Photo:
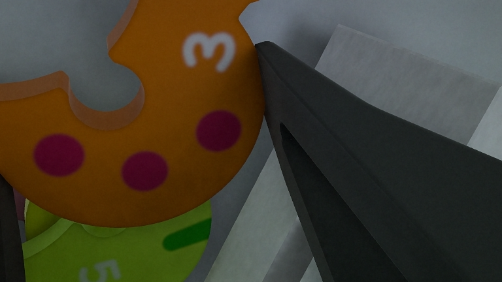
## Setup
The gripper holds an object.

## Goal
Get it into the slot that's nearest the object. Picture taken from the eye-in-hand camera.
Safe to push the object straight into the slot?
No. Tilt the object's back end 16° toward the bottom of the picture and 9° toward the viewer, pivoting on its leading end. Twist it 12° anticlockwise, as seen from its back end. Then guide it straight in.

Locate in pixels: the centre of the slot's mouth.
[322, 203]

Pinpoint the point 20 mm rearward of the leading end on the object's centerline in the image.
[147, 116]

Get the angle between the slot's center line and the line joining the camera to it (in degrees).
41

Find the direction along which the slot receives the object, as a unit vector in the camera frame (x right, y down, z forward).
[0.71, 0.26, 0.65]

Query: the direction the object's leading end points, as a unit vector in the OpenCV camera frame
[0.69, 0.54, 0.49]

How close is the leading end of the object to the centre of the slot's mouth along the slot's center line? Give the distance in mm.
31.3 mm

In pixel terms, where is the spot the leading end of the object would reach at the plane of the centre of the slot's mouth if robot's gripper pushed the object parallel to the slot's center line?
[323, 203]

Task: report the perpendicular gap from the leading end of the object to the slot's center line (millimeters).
0.1
